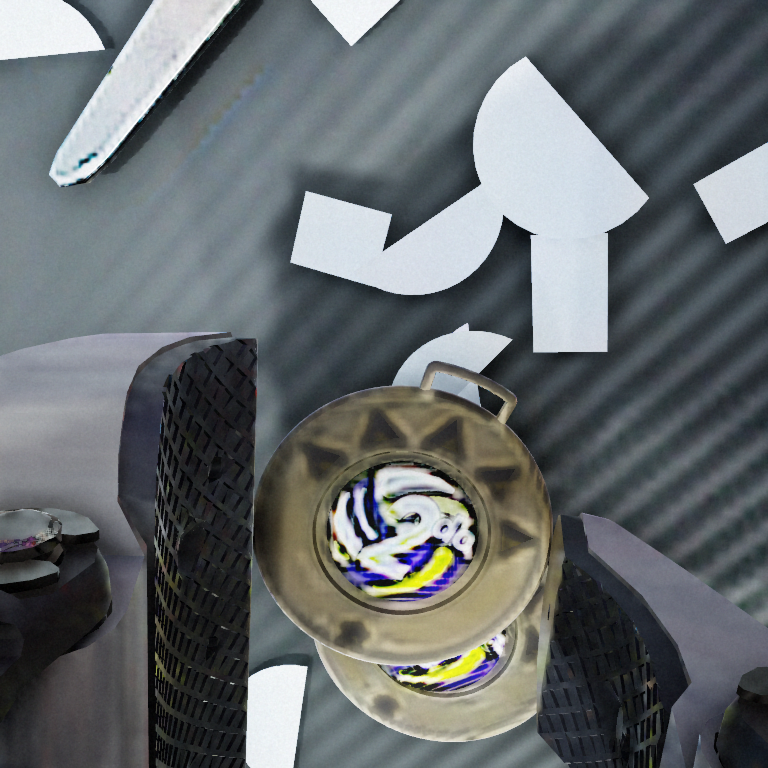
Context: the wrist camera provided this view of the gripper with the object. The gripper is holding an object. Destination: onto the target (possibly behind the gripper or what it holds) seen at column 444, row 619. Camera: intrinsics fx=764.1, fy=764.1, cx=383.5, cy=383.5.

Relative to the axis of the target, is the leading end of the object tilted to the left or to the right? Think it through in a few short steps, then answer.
Leading end at (407, 516)
10 mm back along its center line: (408, 552)
If it were straight, that would be at (395, 550)
The difference has a component of 13.0 px to the right
At about 8.78 px/mm, that's 13.0 / 8.78 = 1.5 mm
Its back end leans asin(1.5 / 10) = 9° that way, so its leading end points to the left
Final answer: Left
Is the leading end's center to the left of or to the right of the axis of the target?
Left
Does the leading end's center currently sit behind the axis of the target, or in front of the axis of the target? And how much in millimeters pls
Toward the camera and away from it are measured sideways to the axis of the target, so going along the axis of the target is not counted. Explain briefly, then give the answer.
Leading end at (407, 516), target at (444, 619)
Gap along the axis ≈ 7.6 mm
Pushed straight on, it lands at (414, 494)
Its miss has a component of 112.9 px toward the viewer
Scale that way ≈ 6.57 px/mm
Offset = 112.9 / 6.57 = 17.2 mm
Final answer: In front, 17.2 mm
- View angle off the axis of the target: 31°
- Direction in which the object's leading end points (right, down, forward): [0.02, -0.25, 0.97]
